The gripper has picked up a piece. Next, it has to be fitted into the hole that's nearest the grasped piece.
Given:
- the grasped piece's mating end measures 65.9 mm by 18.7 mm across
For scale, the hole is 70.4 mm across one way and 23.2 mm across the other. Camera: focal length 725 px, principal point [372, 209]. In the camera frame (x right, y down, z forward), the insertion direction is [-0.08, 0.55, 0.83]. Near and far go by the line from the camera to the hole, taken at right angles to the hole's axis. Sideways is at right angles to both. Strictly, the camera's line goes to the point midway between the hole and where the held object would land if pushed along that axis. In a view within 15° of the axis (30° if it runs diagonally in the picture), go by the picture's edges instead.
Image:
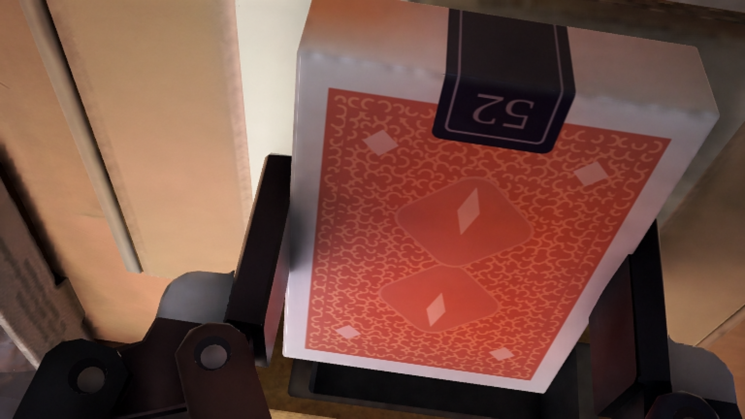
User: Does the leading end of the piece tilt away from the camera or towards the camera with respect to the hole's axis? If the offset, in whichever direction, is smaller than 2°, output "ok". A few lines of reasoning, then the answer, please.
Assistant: Leading end at [416, 344]
50 mm back along its center line: [454, 217]
If it were straight, that would be at [450, 244]
The difference has a component of 28.0 px away from the camera
At about 4.14 px/mm, that's 28.0 / 4.14 = 6.8 mm
Its back end leans asin(6.8 / 50) = 8° that way, so its leading end points towards the camera
Answer: towards
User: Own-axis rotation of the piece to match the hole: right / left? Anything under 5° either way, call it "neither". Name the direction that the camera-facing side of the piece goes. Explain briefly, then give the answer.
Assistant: Across its leading end, its midline runs from [288, 326] to [543, 363]
Matched to the hole, that would run from [288, 325] to [543, 363]
So it's rolled about 0°
Answer: neither
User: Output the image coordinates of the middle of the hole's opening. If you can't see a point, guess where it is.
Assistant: [446, 369]
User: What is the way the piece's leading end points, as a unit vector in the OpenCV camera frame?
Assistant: [-0.11, 0.66, 0.74]
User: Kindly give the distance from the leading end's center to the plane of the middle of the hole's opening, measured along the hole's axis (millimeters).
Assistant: 9.4 mm
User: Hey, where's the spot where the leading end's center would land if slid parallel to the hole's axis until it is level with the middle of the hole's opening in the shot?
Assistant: [411, 358]
